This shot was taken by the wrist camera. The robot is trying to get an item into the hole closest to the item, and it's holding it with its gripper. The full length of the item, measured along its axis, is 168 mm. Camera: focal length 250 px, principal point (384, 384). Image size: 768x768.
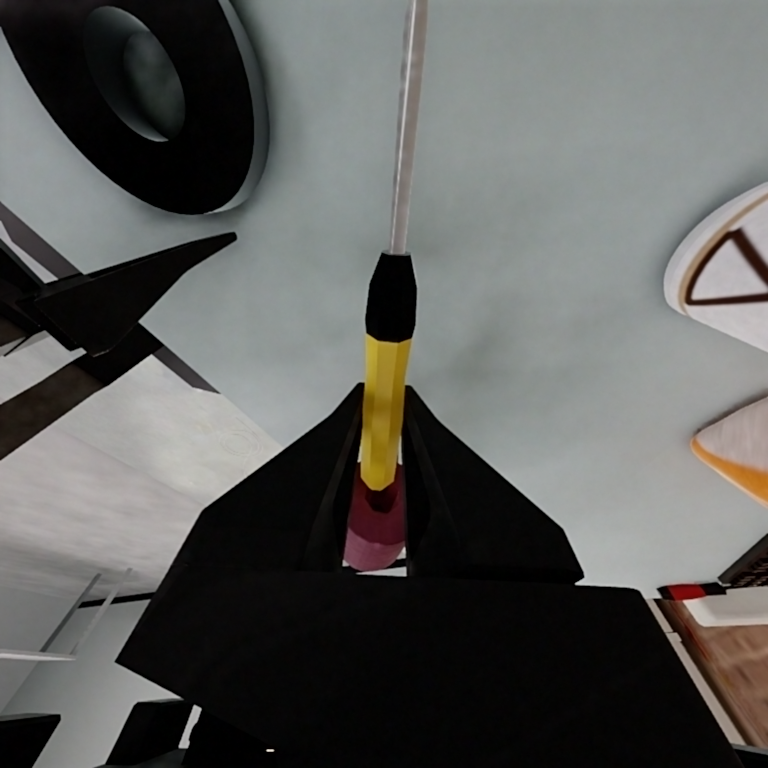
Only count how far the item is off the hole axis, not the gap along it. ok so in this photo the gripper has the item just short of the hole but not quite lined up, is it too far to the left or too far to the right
too far to the left

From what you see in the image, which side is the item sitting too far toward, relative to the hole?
The left

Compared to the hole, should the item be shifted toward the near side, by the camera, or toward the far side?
Toward the near side, 5.7 mm.

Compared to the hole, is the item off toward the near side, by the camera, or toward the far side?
Toward the far side, 5.7 mm.

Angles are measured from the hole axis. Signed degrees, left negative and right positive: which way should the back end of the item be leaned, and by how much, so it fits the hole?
+8°
